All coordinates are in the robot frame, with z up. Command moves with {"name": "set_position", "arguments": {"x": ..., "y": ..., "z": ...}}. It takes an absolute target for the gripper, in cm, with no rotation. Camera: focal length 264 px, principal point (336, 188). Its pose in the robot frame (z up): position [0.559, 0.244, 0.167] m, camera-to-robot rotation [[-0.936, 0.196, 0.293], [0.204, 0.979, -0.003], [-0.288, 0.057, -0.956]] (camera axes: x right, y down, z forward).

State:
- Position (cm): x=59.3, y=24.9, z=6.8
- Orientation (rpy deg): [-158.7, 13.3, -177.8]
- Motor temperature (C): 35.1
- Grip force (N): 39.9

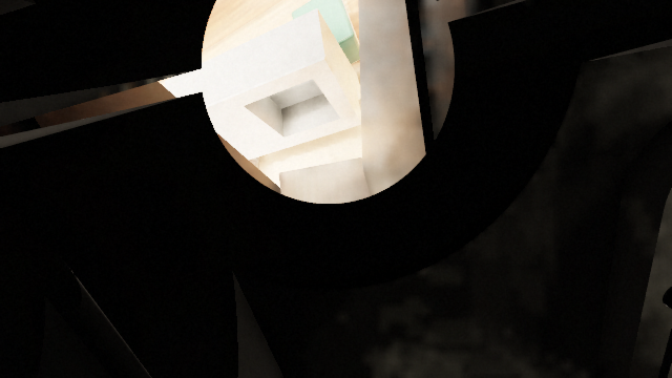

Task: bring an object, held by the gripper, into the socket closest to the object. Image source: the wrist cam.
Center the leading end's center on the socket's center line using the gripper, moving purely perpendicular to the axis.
{"name": "set_position", "arguments": {"x": 60.2, "y": 25.0, "z": 6.6}}
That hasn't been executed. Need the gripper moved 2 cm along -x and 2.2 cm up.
{"name": "set_position", "arguments": {"x": 57.3, "y": 24.9, "z": 9.0}}
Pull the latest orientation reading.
[-158.7, 13.3, -177.8]
